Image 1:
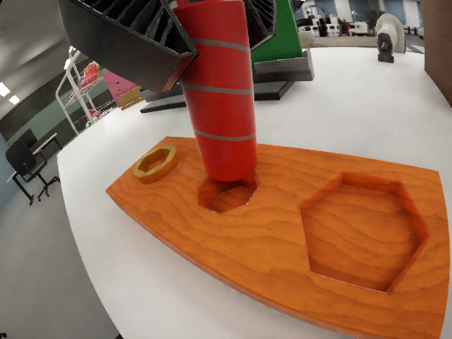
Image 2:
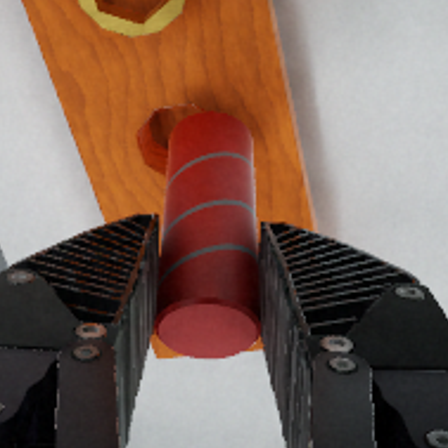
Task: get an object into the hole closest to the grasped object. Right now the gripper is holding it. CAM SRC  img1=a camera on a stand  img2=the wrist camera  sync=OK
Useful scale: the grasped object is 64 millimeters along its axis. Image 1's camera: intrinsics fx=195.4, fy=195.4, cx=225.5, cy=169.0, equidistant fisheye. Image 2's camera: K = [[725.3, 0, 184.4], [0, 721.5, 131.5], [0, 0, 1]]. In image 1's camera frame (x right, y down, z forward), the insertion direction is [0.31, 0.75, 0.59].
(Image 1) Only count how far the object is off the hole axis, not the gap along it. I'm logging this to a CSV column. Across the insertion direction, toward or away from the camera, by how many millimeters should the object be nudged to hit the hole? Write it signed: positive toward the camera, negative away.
8

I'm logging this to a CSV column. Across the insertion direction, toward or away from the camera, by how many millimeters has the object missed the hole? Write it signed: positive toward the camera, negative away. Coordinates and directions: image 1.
-8

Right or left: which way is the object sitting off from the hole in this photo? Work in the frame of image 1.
right

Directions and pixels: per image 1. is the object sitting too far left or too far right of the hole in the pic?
too far right

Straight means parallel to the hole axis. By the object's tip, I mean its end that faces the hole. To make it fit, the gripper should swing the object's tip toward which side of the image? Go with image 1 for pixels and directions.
Right

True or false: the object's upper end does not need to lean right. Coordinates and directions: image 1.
true

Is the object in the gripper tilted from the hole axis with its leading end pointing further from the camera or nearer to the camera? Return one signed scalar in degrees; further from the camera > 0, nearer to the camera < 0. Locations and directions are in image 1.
+8

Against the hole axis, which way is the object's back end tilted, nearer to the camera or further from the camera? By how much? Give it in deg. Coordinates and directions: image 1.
nearer, 8°

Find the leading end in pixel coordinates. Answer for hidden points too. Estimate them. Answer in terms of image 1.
(230, 163)

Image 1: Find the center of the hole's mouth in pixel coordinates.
(226, 186)

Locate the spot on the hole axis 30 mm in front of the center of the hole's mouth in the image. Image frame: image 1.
(199, 124)

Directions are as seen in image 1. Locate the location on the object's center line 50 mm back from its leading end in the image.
(210, 45)

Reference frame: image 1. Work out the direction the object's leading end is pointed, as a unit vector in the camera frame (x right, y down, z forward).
[0.14, 0.72, 0.68]

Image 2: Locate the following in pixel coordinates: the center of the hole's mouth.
(183, 144)

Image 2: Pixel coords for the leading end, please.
(211, 141)

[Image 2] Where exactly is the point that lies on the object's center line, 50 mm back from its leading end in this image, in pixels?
(208, 281)

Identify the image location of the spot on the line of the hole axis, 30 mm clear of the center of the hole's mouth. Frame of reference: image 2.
(170, 204)

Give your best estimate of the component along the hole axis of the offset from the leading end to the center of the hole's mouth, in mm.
5 mm

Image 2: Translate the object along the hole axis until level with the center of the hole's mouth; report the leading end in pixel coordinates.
(212, 132)

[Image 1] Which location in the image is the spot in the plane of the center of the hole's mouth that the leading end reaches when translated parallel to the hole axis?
(233, 170)
